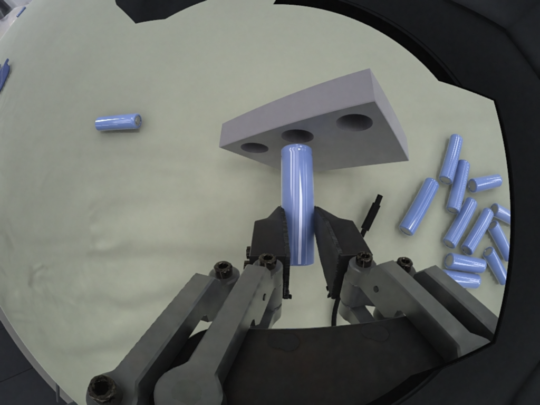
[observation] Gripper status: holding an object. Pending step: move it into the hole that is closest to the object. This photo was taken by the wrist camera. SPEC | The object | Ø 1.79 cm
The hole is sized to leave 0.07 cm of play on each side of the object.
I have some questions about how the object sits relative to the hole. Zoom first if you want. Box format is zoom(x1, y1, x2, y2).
zoom(220, 110, 380, 270)
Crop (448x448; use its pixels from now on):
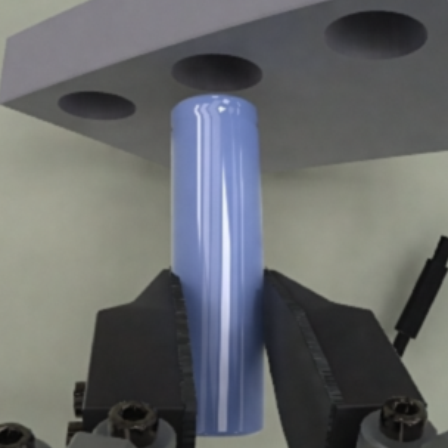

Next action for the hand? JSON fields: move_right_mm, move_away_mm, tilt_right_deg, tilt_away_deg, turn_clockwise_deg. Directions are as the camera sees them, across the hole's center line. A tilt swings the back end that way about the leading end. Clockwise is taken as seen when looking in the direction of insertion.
{"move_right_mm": 0.3, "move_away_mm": -0.3, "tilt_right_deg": -4, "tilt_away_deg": 1, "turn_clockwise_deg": 0}
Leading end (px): (214, 109)
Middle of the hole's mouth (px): (216, 74)
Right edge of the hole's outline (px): (262, 76)
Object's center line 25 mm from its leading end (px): (216, 227)
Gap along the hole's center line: 8 mm
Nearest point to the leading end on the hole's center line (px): (215, 108)
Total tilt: 4°
